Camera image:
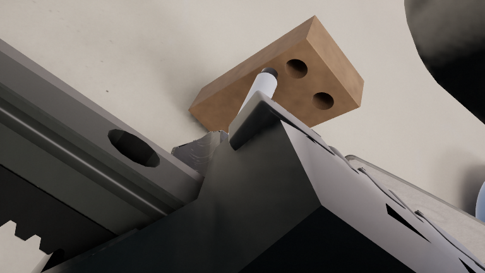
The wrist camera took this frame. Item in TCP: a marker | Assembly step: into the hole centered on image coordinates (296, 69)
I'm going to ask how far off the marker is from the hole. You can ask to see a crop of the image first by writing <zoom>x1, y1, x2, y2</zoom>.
<zoom>220, 10, 320, 110</zoom>
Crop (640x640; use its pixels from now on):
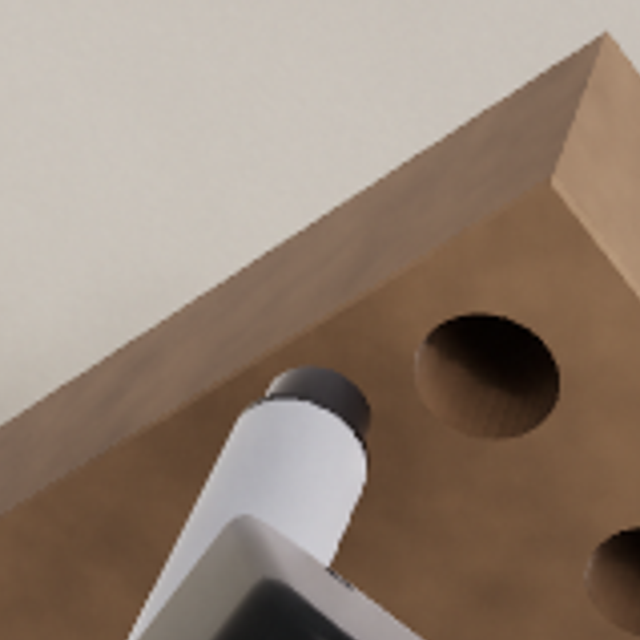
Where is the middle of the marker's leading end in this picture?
[320, 408]
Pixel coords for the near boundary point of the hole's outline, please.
[511, 319]
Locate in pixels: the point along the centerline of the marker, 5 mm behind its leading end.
[300, 452]
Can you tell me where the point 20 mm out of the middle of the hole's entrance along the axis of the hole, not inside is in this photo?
[420, 555]
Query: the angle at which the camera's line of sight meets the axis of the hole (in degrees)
36°
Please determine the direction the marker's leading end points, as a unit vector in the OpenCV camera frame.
[0.31, -0.68, 0.67]
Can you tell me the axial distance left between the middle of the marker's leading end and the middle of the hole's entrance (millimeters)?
9.7 mm
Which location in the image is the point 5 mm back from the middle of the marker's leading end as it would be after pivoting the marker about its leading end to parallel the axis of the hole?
[301, 452]
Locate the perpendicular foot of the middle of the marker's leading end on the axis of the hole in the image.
[455, 460]
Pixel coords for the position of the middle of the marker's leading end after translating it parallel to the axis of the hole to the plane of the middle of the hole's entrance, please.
[356, 328]
